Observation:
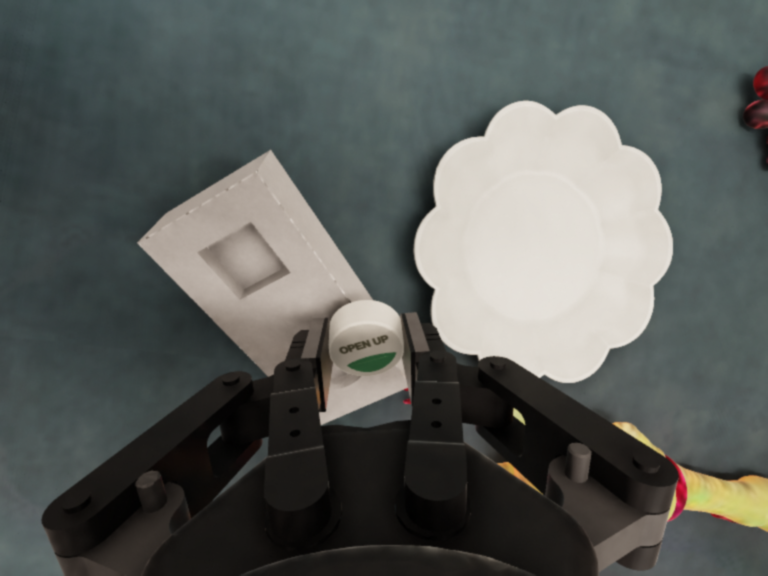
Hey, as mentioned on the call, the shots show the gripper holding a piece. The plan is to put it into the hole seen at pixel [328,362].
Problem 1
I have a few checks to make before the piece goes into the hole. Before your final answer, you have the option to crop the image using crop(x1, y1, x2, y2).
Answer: crop(290, 150, 590, 450)
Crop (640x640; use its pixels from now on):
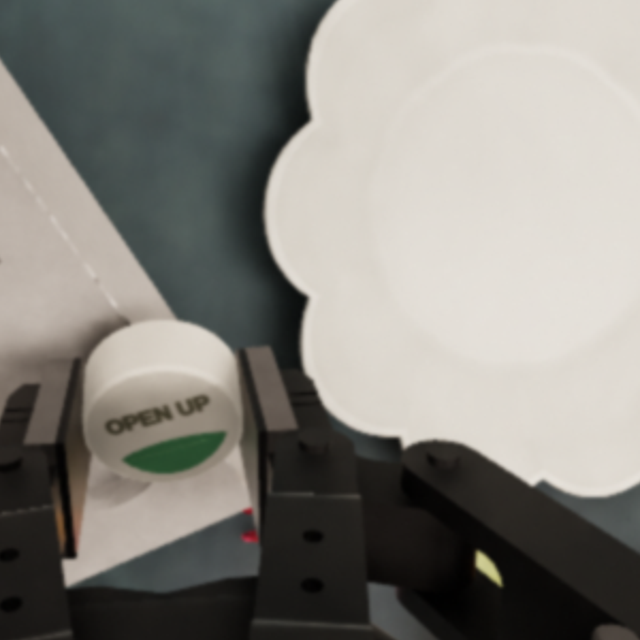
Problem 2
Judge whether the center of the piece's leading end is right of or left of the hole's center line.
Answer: right
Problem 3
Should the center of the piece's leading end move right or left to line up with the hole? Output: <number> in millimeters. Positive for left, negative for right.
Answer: 16.6
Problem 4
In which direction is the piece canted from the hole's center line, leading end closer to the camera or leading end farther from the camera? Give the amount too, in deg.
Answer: closer, 4.1°
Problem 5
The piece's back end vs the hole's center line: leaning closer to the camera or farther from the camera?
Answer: farther
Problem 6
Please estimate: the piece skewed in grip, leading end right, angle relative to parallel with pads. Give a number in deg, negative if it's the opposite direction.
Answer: 0.1
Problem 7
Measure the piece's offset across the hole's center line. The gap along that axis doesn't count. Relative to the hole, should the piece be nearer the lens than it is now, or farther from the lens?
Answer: Farther
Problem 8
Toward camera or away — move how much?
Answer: 26.4 mm away from the camera.
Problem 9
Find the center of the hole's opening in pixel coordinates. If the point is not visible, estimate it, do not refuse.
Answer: (82, 452)
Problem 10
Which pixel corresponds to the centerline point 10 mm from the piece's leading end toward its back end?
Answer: (162, 415)
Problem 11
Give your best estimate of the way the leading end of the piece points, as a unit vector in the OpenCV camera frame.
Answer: [-0.06, -0.59, 0.81]
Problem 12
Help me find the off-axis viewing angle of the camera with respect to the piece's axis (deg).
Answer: 41.7°
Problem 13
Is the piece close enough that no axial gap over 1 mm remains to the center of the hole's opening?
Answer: no
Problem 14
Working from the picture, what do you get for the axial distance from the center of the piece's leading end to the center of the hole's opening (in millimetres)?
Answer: 7.8 mm
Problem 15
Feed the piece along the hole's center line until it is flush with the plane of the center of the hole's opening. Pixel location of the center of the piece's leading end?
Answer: (160, 357)
